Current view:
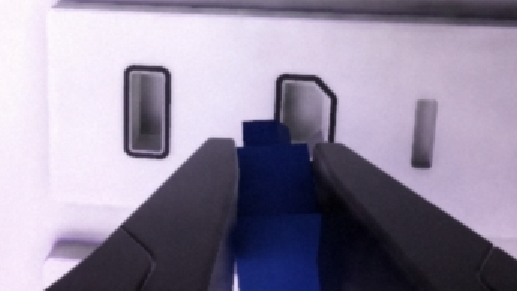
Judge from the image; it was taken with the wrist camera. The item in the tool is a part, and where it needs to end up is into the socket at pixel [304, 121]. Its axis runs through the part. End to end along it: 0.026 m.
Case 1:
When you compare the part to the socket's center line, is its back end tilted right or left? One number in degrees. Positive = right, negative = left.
+3
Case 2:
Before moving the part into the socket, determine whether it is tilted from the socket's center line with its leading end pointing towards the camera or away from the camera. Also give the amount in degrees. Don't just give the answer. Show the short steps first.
Leading end at (267, 158)
20 mm back along its center line: (276, 240)
If it were straight, that would be at (267, 211)
The difference has a component of 32.2 px away from the camera
At about 6.17 px/mm, that's 32.2 / 6.17 = 5.2 mm
Its back end leans asin(5.2 / 20) = 15° that way, so its leading end points towards the camera
=> 15° towards
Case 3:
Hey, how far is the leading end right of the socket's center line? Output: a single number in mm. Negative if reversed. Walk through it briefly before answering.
Leading end at (267, 158), socket at (304, 121)
Gap along the axis ≈ 38.1 mm
Pushed straight in, it lands at (267, 93)
Its miss has a component of 34.5 px left
Scale that way ≈ 4.35 px/mm
Offset = 34.5 / 4.35 = 7.9 mm
=> -7.9
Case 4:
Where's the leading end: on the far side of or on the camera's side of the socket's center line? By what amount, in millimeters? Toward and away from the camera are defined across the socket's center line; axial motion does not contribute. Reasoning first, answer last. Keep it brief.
Leading end at (267, 158), socket at (304, 121)
Gap along the axis ≈ 38.1 mm
Pushed straight in, it lands at (267, 93)
Its miss has a component of 29.8 px towards the camera
Scale that way ≈ 4.12 px/mm
Offset = 29.8 / 4.12 = 7.2 mm
=> 7.2 mm to the camera's side
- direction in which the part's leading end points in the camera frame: [0.06, -0.44, 0.89]
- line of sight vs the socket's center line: 20°
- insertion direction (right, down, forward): [0.14, -0.20, 0.97]
